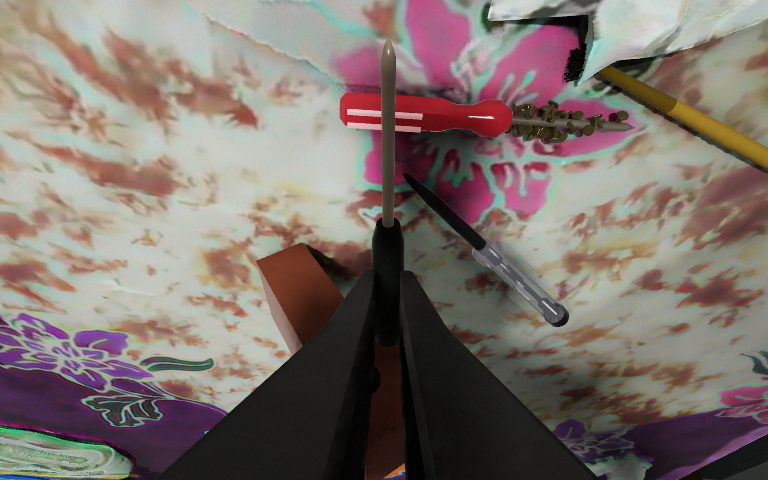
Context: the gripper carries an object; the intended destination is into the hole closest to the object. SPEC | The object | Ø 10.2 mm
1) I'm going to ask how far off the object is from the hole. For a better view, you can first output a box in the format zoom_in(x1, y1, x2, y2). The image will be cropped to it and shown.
zoom_in(280, 210, 480, 410)
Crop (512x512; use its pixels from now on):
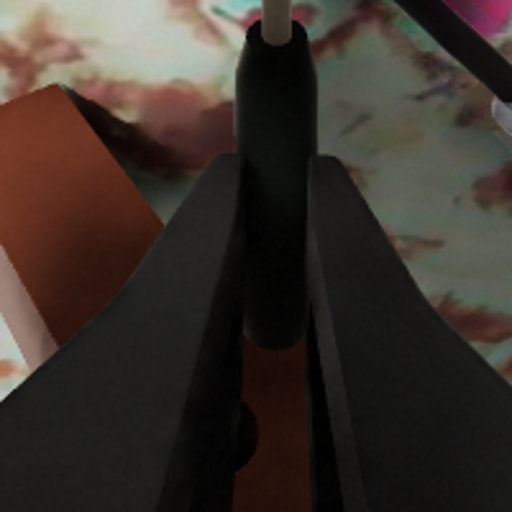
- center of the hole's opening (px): x=213, y=433
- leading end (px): x=276, y=326
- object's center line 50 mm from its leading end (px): x=276, y=27
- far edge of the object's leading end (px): x=275, y=298
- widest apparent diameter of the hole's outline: 92 px
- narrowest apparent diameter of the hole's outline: 84 px
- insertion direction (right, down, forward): [-0.01, 0.72, 0.69]
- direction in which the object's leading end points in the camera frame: [0.01, 0.73, 0.68]
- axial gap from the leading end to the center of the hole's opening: 25 mm
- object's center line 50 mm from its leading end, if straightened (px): x=285, y=34
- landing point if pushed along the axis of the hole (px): x=272, y=424
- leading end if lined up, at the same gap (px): x=209, y=336
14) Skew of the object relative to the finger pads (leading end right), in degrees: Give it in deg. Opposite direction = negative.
0
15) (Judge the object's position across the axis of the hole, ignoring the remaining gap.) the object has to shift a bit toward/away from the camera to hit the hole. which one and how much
toward, 1 mm
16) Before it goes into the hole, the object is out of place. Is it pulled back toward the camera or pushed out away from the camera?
Pushed out
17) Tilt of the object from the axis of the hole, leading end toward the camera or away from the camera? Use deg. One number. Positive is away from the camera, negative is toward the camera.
-1
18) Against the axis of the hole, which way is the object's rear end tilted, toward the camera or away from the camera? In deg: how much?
away, 1 degree
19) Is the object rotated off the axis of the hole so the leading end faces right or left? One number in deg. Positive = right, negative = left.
1
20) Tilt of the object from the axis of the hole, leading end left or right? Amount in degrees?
right, 1 degree
